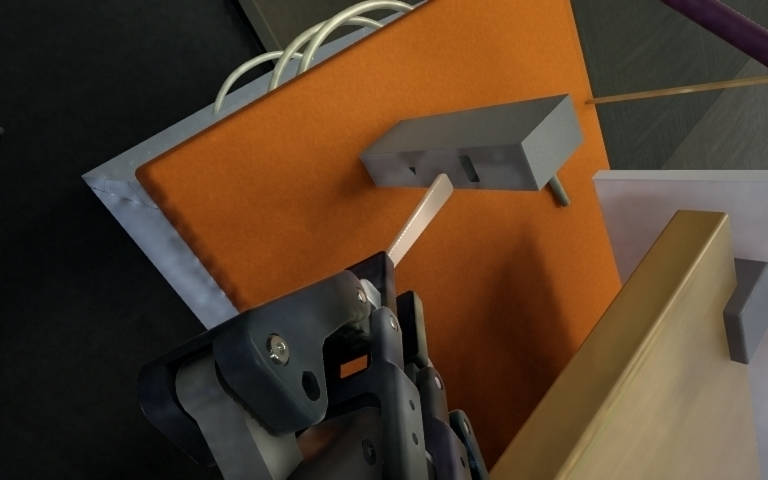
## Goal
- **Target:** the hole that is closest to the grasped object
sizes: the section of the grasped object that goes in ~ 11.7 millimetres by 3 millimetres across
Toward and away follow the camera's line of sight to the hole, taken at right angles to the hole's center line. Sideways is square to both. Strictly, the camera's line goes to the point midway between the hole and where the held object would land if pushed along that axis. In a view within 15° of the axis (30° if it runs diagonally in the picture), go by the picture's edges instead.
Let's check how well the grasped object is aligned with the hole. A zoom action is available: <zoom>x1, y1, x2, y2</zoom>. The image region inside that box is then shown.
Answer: <zoom>360, 110, 490, 240</zoom>
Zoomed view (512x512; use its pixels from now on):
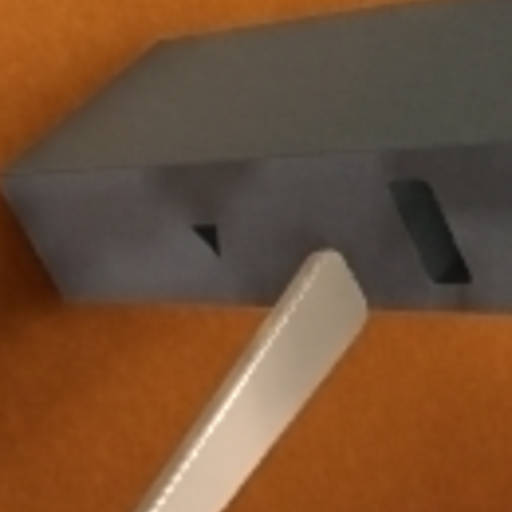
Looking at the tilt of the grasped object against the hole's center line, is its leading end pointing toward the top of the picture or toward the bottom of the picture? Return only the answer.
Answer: Up
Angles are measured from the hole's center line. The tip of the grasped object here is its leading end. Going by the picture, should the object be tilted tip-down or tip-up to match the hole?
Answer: tip-down
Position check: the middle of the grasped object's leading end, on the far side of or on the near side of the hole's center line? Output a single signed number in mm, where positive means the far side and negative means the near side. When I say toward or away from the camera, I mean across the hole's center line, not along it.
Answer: 3.1
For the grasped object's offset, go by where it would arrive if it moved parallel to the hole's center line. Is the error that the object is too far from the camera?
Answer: Yes
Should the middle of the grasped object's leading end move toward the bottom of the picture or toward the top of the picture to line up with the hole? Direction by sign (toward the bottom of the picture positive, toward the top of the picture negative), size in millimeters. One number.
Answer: 3.3
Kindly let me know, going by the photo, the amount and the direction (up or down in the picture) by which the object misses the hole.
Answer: Up, 3.3 mm
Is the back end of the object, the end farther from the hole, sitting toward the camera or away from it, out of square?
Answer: Toward the camera
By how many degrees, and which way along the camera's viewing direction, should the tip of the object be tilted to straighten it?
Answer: 8.9° toward the camera
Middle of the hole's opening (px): (429, 232)
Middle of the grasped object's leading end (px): (346, 277)
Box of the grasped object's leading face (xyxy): [318, 242, 374, 312]
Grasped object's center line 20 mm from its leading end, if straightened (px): (247, 373)
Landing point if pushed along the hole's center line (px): (401, 224)
